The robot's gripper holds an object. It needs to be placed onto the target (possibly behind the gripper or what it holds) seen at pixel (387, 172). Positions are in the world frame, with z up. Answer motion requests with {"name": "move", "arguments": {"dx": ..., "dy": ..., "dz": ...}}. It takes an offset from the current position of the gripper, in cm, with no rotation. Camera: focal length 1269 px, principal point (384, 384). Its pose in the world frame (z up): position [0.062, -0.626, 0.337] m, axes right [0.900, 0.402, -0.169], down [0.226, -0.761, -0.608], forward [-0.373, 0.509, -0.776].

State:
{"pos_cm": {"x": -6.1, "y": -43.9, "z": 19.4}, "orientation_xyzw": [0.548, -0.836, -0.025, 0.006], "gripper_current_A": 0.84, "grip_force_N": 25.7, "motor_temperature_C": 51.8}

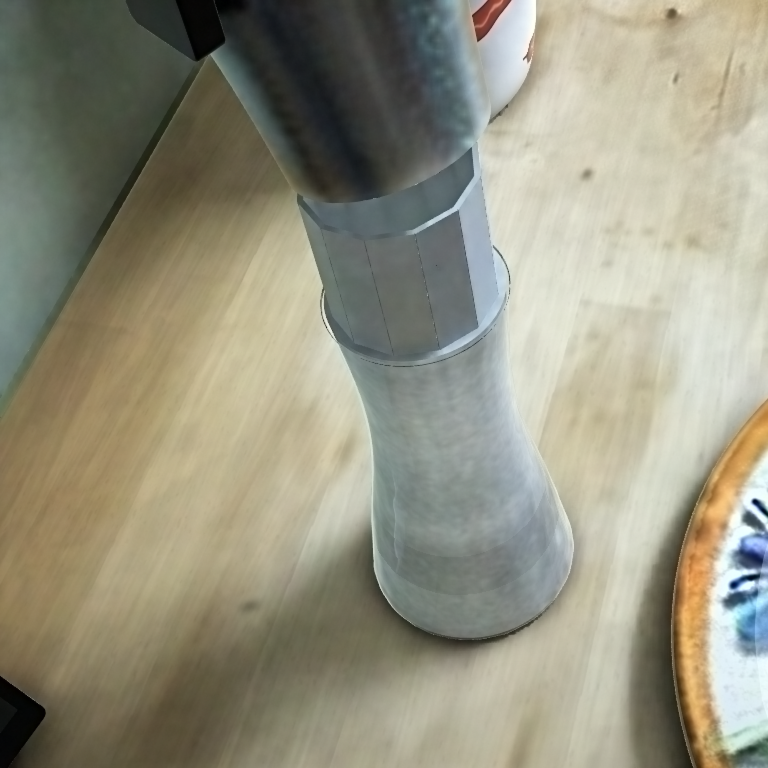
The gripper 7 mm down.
{"name": "move", "arguments": {"dx": 0.0, "dy": 0.0, "dz": -0.7}}
